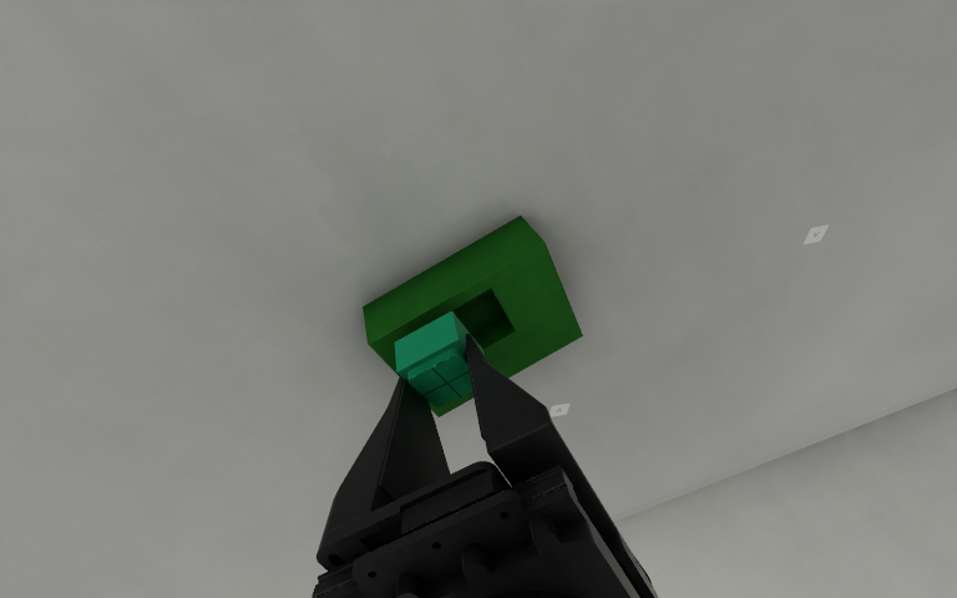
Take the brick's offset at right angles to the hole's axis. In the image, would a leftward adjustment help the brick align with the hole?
No

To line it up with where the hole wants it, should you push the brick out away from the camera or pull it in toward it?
Push out

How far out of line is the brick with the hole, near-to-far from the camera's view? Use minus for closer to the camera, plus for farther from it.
-7.6 mm

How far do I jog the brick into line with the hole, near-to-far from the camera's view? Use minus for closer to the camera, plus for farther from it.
+7.6 mm

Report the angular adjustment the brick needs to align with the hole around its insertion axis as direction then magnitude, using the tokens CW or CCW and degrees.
CW 3

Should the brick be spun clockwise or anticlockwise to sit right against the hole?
clockwise

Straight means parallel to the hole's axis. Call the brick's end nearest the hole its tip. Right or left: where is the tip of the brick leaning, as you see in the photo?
right

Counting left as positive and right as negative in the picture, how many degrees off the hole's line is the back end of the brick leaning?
6°
